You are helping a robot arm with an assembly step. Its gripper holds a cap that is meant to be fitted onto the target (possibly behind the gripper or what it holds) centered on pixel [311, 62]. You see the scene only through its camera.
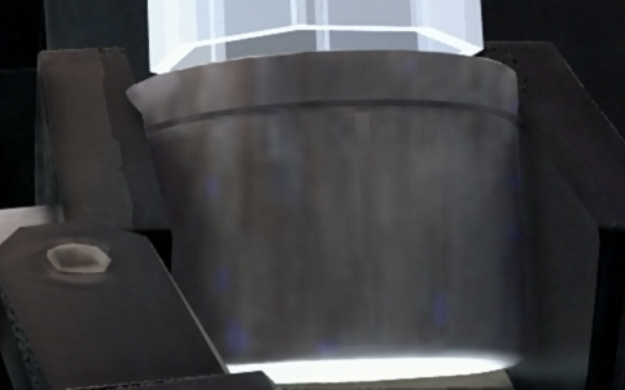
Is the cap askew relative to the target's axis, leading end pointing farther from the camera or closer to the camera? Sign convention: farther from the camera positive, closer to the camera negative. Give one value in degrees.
0
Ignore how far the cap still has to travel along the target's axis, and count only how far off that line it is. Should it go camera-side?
Yes.
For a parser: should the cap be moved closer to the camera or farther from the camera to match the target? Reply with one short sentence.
It should be moved closer to the camera.
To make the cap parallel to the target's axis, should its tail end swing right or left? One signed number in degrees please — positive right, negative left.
-1
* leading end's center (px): (314, 86)
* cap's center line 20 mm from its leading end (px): (330, 330)
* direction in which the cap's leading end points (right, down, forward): [-0.03, -0.98, 0.20]
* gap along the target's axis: 2 mm
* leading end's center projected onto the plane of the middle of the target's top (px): (313, 66)
